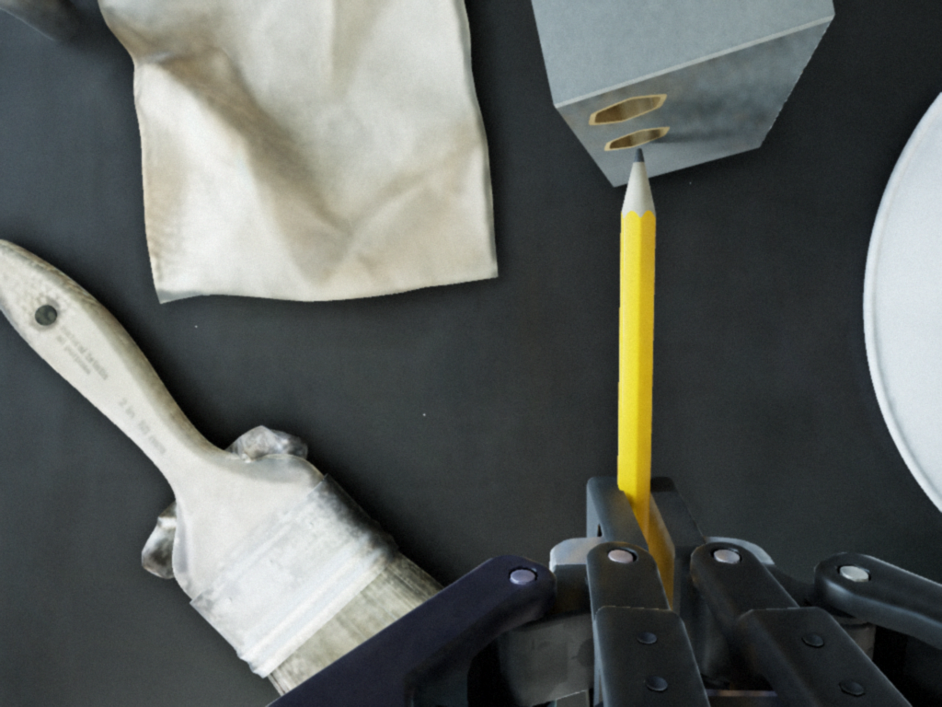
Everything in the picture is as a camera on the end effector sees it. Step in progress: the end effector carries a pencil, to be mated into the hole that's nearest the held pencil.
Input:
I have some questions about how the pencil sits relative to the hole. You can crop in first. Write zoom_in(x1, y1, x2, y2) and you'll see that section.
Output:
zoom_in(580, 90, 750, 260)
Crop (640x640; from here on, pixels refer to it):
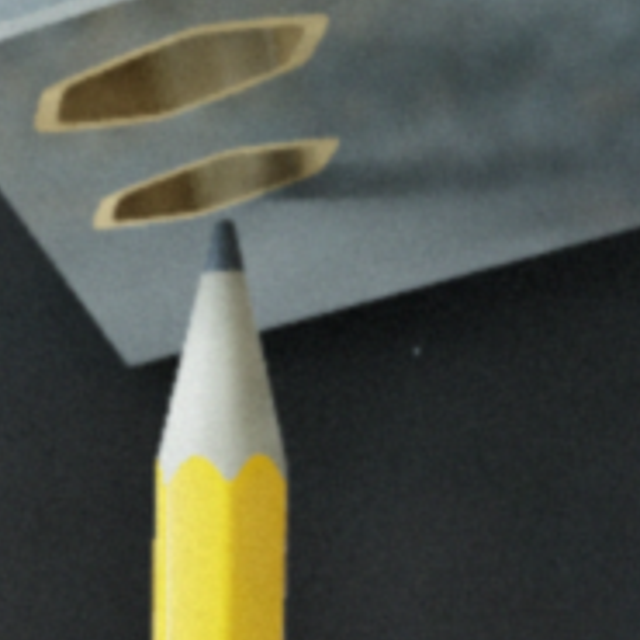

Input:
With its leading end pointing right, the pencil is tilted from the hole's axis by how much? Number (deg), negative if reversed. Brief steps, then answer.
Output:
Leading end at (224, 220)
20 mm back along its center line: (218, 572)
If it were straight, that would be at (295, 561)
The difference has a component of 77.9 px left
At about 17.8 px/mm, that's 77.9 / 17.8 = 4.4 mm
Its tail end leans asin(4.4 / 20) = 13° that way, so its leading end points right
Final answer: 13

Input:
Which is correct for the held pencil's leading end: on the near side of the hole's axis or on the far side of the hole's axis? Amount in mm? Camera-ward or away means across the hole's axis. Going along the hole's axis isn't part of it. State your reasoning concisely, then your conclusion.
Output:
Leading end at (224, 220), hole at (213, 184)
Gap along the axis ≈ 2.1 mm
Pushed straight in, it lands at (216, 183)
Its miss has a component of 0.2 px to the near side
Scale that way ≈ 3.7 px/mm
Offset = 0.2 / 3.7 = 0.1 mm
Final answer: Near side, 0.1 mm

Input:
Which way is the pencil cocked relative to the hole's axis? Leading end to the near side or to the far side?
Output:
Near side

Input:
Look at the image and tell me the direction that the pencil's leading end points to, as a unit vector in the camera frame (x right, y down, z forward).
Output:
[-0.02, -0.99, -0.15]
